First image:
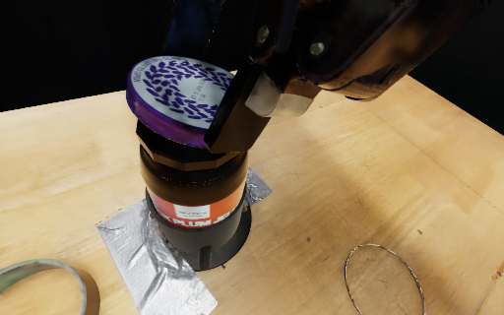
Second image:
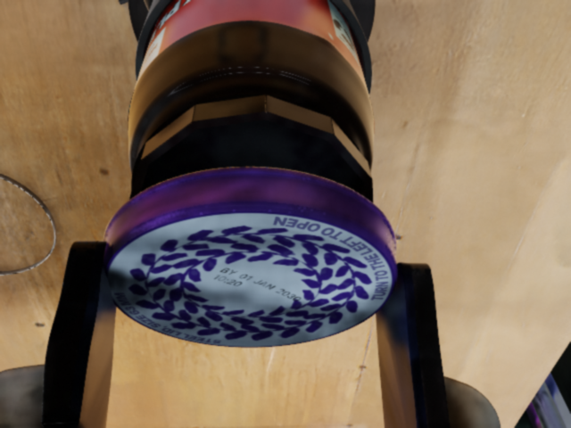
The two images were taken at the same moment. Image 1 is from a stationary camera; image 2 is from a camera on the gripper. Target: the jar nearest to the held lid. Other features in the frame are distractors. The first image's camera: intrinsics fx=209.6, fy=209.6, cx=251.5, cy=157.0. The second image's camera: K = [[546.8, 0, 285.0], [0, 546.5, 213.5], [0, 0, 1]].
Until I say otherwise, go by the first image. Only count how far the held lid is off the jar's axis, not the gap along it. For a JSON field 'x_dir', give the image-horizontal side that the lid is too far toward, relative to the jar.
right
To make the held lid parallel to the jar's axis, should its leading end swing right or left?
right
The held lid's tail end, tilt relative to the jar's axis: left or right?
right
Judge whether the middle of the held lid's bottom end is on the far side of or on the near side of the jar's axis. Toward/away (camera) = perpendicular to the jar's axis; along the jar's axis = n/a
far side
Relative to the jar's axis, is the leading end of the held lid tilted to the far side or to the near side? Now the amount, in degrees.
5 deg to the near side
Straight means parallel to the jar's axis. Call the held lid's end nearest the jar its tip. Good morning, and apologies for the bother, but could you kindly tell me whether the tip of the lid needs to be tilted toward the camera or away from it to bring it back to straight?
Away
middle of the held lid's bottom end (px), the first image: x=199, y=103
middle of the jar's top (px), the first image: x=195, y=119
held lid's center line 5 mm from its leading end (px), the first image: x=201, y=95
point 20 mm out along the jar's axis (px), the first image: x=193, y=88
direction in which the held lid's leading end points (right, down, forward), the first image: [-0.35, 0.67, 0.65]
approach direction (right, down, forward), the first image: [-0.16, 0.61, 0.78]
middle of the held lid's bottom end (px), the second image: x=252, y=257
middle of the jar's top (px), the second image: x=253, y=220
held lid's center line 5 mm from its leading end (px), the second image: x=251, y=276
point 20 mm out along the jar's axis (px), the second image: x=252, y=281
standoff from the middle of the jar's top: 10.0 mm
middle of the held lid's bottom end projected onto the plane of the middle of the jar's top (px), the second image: x=252, y=229
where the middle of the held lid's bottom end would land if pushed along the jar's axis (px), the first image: x=200, y=118
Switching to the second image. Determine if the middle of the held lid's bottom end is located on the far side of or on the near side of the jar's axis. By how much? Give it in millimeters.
3.0 mm to the far side
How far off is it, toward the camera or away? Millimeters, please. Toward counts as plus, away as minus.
-3.0 mm
